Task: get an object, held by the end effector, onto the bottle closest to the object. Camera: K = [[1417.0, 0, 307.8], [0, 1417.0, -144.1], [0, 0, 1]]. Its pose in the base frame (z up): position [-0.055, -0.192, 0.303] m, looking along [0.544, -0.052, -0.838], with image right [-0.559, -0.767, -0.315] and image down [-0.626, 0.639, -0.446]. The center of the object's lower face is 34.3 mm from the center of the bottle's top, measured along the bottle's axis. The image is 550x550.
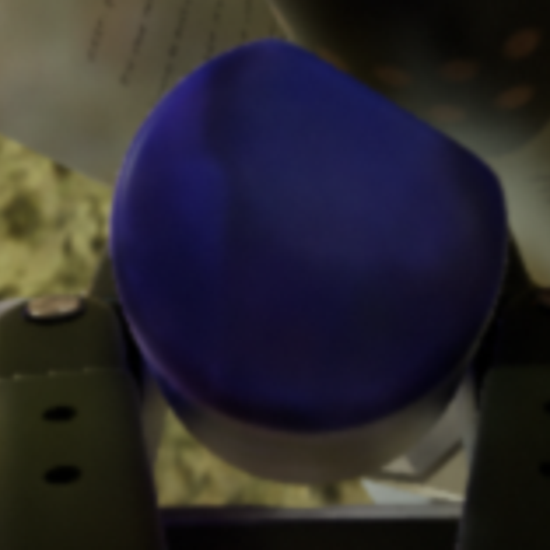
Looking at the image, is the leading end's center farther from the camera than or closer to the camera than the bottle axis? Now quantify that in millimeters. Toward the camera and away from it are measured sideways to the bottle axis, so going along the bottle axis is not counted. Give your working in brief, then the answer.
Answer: Leading end at (309, 307), bottle at (396, 385)
Gap along the axis ≈ 34.3 mm
Pushed straight on, it lands at (394, 355)
Its miss has a component of 14.3 px farther from the camera
Scale that way ≈ 7.73 px/mm
Offset = 14.3 / 7.73 = 1.8 mm
=> farther, 1.8 mm
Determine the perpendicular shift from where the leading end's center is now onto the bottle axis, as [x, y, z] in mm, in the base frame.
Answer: [-3.0, 1.9, 0.0]
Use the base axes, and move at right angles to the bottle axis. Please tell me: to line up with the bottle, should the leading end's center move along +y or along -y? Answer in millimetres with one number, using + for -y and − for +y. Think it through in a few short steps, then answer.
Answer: Move down in the image ≈ 3.0 mm, along [-0.43, 0.90, 0.00]
Move farther from the camera ≈ -1.9 mm, along [0.90, 0.43, 0.00]
y: 3.0 × 0.9 + -1.9 × 0.43 = 1.9 mm
=> -1.9
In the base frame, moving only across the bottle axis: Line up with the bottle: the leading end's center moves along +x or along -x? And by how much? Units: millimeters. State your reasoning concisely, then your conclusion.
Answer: Move down in the image ≈ 3.0 mm, along [-0.43, 0.90, 0.00]
Move farther from the camera ≈ -1.9 mm, along [0.90, 0.43, 0.00]
x: 3.0 × -0.43 + -1.9 × 0.9 = -3.0 mm
=> -x, 3.0 mm
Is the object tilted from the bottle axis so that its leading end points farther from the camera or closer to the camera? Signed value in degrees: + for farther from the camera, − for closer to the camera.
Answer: 16
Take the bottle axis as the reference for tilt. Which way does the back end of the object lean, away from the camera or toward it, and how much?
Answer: Toward the camera, 16 degrees.
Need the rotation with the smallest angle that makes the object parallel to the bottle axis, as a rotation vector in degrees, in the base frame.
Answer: [-15, 10, 0]
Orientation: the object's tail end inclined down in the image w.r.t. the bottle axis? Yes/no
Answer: no
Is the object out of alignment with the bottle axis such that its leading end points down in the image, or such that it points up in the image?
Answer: down
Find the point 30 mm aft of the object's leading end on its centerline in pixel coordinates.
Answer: (309, 238)
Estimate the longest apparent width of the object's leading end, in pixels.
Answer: 338 px
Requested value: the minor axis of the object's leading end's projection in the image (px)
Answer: 328 px
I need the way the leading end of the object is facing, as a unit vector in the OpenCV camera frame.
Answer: [0.00, 0.48, 0.88]
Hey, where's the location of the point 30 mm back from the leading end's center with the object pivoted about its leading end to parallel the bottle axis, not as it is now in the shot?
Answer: (203, 247)
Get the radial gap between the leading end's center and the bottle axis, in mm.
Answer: 3.5 mm
